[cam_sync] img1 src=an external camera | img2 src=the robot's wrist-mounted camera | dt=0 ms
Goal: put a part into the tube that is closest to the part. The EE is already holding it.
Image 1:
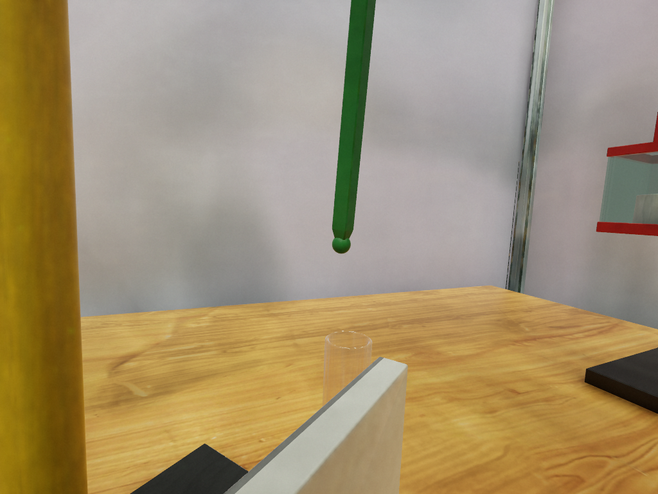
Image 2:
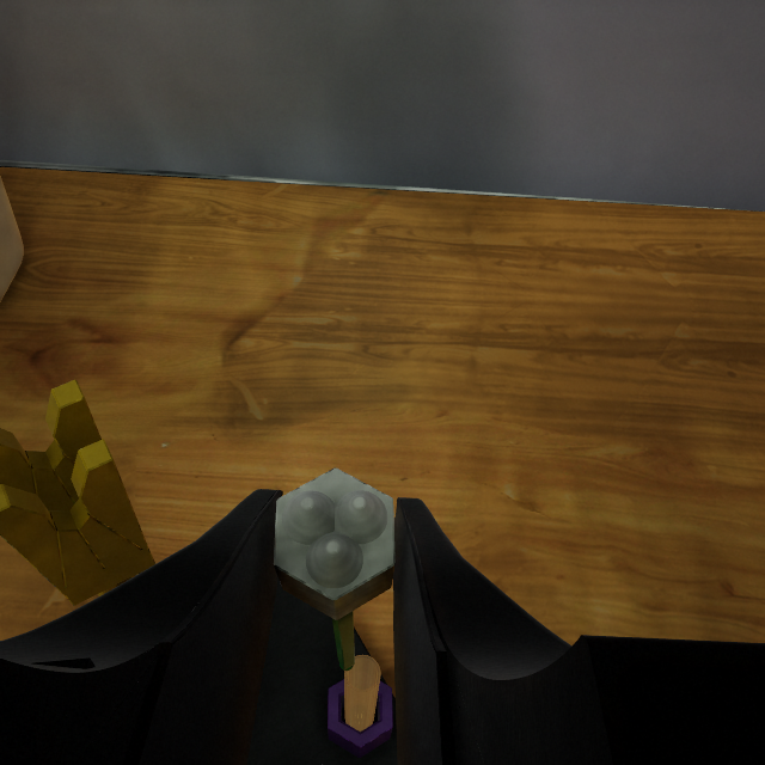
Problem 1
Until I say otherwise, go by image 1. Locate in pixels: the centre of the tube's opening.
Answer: x=348, y=338

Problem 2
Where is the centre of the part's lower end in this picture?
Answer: x=340, y=253

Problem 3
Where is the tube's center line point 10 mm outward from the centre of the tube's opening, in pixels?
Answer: x=350, y=302

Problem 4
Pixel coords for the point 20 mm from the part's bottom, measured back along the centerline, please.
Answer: x=348, y=169

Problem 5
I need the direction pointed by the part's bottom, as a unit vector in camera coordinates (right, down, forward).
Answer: [-0.08, 0.97, 0.21]

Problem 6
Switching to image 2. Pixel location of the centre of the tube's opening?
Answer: x=362, y=673

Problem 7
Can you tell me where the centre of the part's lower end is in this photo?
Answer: x=346, y=664

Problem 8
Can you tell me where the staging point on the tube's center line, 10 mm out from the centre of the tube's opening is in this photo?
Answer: x=363, y=665

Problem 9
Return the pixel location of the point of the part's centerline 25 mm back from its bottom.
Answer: x=345, y=651

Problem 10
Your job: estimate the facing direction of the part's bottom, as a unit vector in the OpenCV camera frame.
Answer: [-0.03, 0.47, 0.88]

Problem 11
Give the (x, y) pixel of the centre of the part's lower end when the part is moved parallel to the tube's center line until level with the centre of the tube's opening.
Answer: x=346, y=682

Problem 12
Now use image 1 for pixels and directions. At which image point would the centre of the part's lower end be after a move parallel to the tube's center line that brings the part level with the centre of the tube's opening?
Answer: x=336, y=346

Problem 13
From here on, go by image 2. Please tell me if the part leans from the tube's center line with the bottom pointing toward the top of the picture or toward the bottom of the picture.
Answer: Up

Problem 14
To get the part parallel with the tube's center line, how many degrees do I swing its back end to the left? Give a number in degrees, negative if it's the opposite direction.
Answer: -1

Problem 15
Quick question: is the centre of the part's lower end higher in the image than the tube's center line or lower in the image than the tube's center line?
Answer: Lower

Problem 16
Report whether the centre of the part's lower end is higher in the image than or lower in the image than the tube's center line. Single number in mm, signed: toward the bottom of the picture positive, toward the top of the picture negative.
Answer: 3.2
